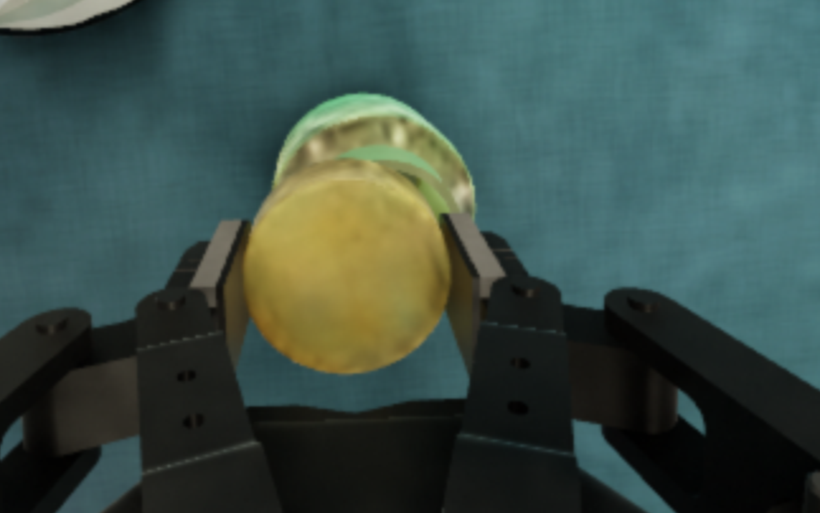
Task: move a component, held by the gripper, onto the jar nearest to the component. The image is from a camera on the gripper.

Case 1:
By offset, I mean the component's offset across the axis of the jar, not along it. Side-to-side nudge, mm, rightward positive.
9 mm

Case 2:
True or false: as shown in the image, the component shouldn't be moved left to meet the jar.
True

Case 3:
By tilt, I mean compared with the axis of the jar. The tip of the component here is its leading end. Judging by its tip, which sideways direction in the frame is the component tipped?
Right

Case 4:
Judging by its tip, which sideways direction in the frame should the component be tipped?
Left
